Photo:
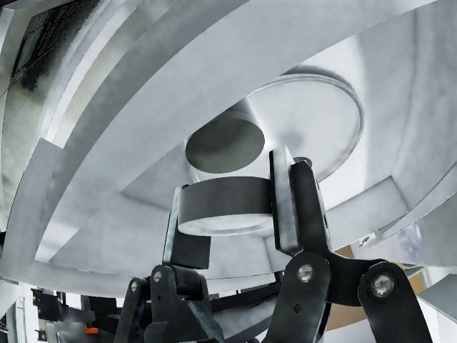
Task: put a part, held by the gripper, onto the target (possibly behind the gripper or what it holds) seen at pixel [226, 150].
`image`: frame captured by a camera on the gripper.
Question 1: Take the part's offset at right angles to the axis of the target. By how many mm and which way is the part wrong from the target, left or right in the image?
3.2 mm left
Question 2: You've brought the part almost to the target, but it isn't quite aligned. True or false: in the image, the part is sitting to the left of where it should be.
True
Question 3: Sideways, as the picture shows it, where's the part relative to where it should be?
Too far left
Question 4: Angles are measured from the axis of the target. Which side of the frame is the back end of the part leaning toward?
Left
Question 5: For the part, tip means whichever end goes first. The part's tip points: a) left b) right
b
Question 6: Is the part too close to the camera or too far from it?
Too close
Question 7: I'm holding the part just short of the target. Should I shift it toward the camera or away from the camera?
I should shift it away from the camera.
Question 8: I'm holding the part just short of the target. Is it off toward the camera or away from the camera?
It's off toward the camera.
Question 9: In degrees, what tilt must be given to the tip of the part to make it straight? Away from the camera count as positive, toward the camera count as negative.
+9°
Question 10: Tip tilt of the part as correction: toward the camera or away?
As correction, the tip should be tilted 9° away from the camera.
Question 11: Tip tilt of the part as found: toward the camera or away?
As found, the tip is tilted 9° toward the camera.
